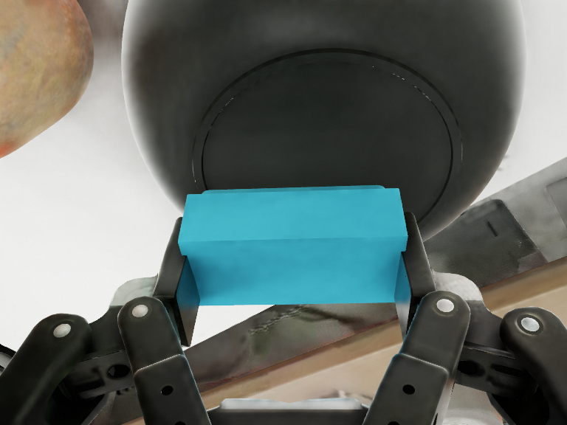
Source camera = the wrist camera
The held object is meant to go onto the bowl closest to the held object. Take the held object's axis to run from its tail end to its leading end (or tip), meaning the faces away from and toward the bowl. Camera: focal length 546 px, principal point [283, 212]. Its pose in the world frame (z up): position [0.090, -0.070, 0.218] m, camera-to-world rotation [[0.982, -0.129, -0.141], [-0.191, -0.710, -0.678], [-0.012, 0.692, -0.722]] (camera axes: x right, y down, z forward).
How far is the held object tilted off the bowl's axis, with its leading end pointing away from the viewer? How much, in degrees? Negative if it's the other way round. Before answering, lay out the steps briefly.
Leading end at [294, 216]
20 mm back along its center line: [293, 263]
If it were straight, that would be at [294, 262]
The difference has a component of 1.8 px away from the viewer
At about 2.17 px/mm, that's 1.8 / 2.17 = 0.8 mm
Its tail end leans asin(0.8 / 20) = 2° that way, so its leading end points toward the viewer
So: -2
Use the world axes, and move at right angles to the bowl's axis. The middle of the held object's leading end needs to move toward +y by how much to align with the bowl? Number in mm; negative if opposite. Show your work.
Move to the right ≈ 11.3 mm, along [0.99, -0.13, 0.00]
Move away from the viewer ≈ 0.8 mm, along [-0.13, -0.99, 0.00]
y: 11.3 × -0.13 + 0.8 × -0.99 = -2.3 mm
So: -2.3
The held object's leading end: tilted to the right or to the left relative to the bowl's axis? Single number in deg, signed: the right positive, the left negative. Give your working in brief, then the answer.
Leading end at [294, 216]
20 mm back along its center line: [293, 263]
If it were straight, that would be at [294, 262]
The difference has a component of 0.6 px to the left
At about 3.3 px/mm, that's 0.6 / 3.3 = 0.2 mm
Its tail end leans asin(0.2 / 20) = 1° that way, so its leading end points to the right
So: +1
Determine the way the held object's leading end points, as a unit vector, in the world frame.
[0.01, 0.04, -1.00]
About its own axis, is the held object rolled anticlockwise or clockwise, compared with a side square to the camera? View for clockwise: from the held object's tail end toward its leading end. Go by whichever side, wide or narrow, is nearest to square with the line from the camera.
anticlockwise
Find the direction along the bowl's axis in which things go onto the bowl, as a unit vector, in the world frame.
[0.00, 0.00, -1.00]
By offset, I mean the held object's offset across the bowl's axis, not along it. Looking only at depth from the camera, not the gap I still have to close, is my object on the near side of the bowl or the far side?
It's on the near side.
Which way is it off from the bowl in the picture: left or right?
Left
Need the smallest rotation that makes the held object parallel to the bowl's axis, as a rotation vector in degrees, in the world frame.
[-2, 1, 0]
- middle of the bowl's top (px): [325, 172]
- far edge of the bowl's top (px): [326, 264]
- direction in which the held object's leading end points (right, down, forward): [0.02, -0.72, 0.69]
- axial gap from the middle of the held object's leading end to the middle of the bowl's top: 22.5 mm
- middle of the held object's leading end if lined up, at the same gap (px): [328, 216]
